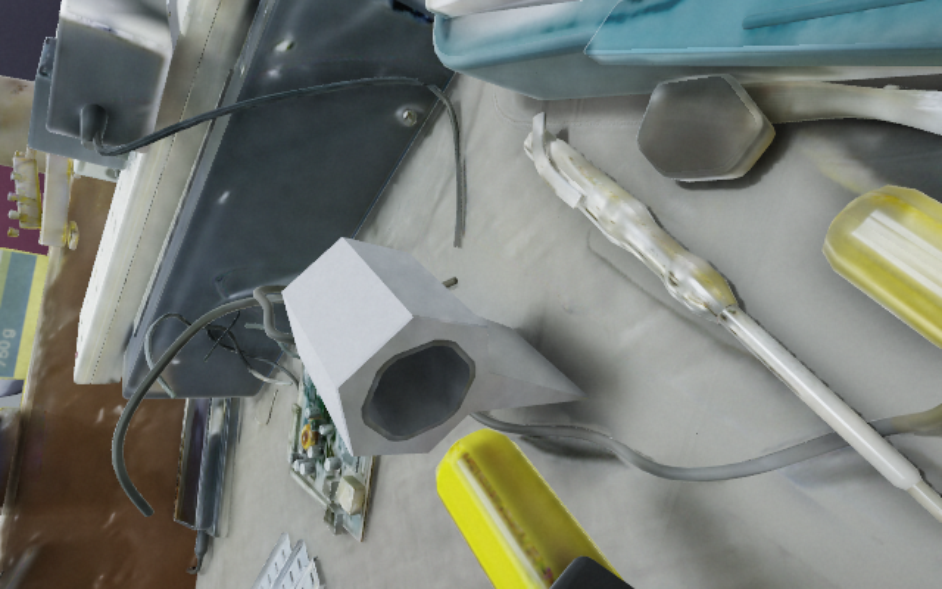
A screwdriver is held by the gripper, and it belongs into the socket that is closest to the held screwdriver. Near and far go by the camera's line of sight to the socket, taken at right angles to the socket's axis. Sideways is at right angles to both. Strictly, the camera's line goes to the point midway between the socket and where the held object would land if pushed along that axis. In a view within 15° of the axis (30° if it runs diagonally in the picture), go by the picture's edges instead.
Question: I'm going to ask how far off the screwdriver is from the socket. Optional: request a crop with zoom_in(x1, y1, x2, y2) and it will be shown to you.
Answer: zoom_in(250, 239, 600, 589)
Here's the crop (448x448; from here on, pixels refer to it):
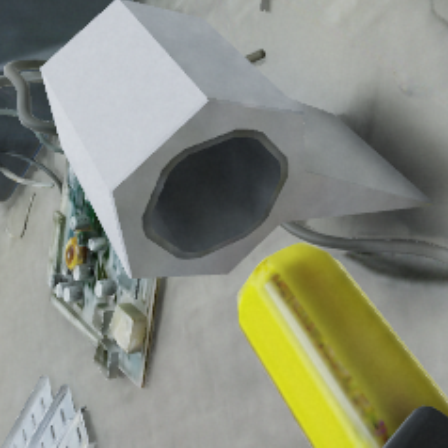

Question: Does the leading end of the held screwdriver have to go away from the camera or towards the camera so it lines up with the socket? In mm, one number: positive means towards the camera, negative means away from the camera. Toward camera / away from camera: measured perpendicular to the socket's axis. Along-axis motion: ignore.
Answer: 0

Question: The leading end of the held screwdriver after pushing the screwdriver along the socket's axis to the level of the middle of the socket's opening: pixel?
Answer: [215, 196]

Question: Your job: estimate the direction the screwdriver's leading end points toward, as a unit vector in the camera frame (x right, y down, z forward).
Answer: [-0.58, -0.61, 0.54]

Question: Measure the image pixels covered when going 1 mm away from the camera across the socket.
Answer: 3.7

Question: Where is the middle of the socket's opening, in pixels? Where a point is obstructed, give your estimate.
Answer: [219, 195]

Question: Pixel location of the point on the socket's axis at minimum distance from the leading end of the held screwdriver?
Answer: [271, 265]

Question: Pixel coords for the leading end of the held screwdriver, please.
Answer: [268, 266]

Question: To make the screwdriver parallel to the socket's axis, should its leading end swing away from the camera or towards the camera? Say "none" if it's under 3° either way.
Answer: away

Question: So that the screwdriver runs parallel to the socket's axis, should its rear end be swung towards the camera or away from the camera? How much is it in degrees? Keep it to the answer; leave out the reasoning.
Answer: 14° towards
